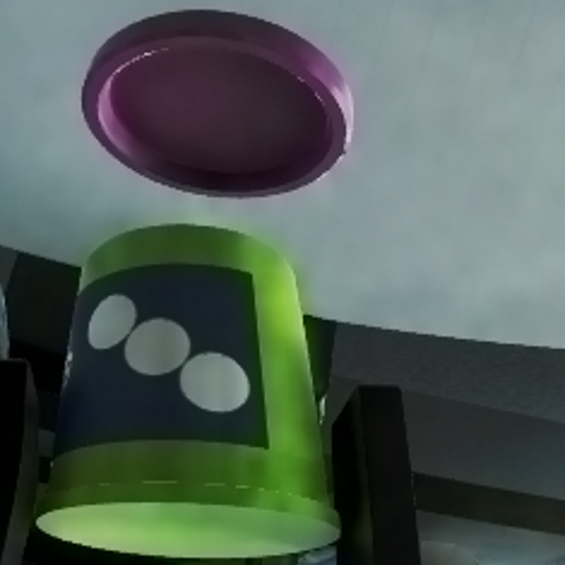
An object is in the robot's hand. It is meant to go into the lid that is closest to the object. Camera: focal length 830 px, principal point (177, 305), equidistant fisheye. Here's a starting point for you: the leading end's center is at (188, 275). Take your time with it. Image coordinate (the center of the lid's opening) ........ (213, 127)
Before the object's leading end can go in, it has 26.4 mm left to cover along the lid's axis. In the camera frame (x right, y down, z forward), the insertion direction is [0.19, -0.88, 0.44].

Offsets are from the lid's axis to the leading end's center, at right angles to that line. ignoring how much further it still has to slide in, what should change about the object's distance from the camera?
make it closer
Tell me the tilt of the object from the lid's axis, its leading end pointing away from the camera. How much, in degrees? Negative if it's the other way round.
1
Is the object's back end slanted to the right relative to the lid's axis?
yes
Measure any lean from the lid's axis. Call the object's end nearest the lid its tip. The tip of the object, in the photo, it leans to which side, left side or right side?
left
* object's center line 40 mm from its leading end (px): (178, 496)
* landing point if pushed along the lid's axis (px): (213, 158)
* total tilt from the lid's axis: 8°
